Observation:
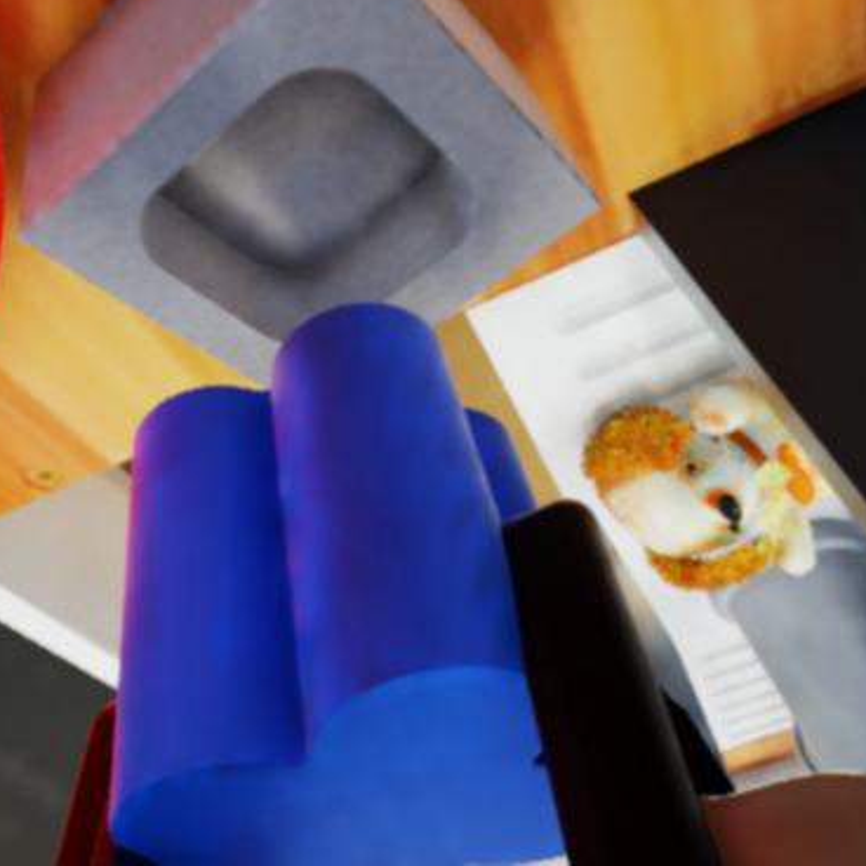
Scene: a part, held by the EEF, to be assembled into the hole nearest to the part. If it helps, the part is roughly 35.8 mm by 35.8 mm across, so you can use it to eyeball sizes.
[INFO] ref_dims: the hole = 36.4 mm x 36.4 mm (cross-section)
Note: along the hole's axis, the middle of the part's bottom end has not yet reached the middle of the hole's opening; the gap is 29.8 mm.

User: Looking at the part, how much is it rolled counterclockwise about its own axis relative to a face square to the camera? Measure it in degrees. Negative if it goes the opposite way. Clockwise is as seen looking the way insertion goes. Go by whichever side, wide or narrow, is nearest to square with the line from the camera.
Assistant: 25
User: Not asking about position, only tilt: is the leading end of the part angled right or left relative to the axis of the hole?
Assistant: right
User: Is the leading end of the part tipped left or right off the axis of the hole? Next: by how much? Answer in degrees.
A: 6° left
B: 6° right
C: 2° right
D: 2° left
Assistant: C
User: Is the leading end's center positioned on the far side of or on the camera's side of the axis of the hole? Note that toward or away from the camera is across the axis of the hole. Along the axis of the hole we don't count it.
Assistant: far side
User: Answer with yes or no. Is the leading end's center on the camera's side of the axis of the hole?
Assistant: no
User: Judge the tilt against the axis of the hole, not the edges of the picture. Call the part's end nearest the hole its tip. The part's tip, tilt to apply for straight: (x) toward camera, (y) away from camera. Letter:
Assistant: x
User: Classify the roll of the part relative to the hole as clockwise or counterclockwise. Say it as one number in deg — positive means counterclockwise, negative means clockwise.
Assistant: -10
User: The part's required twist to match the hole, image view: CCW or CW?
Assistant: CCW
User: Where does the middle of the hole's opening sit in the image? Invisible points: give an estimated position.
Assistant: [312, 222]
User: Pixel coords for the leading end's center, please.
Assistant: [329, 453]
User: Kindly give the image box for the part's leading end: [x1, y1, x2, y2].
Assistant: [98, 270, 537, 591]
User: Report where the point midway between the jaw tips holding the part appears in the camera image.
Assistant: [373, 659]
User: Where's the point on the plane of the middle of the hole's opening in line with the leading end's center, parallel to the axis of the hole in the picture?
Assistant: [293, 278]
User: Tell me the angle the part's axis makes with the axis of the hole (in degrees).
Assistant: 6°
